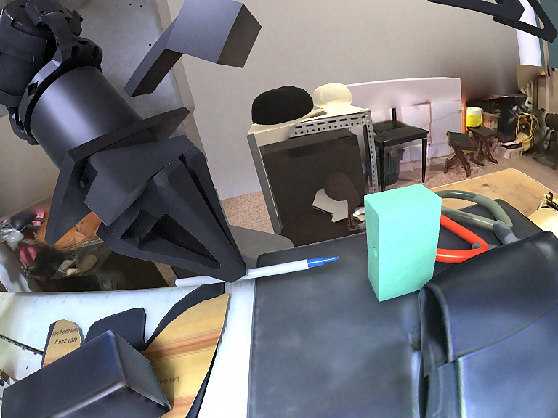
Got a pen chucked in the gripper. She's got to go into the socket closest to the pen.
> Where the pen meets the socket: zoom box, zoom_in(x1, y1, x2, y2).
zoom_in(280, 220, 390, 330)
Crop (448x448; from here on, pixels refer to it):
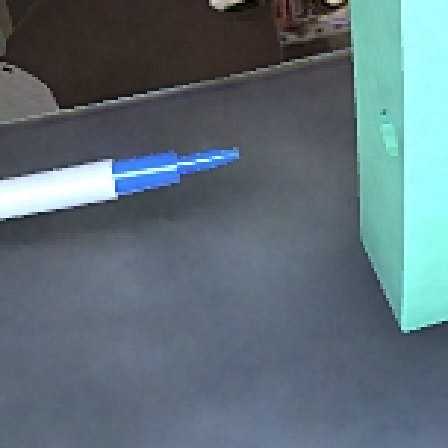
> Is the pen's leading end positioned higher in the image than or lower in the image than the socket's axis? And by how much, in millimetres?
2.2 mm higher
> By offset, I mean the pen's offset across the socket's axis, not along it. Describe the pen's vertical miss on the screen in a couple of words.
Too far up
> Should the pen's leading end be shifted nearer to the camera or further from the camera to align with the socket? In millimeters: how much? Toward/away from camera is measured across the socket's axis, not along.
2.1 mm nearer
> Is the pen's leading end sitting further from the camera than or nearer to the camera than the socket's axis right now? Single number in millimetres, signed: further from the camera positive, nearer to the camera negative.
+2.1
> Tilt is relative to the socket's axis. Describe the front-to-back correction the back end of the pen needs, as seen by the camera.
Leaning toward the camera
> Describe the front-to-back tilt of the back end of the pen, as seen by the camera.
Leaning away from the camera
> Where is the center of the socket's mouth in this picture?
(388, 133)
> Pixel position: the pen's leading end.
(238, 153)
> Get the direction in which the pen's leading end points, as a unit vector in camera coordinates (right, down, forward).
[0.95, -0.22, -0.22]
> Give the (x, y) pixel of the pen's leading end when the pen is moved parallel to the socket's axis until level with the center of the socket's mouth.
(382, 119)
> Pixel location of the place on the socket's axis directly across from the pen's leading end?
(243, 168)
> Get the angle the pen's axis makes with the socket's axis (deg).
8
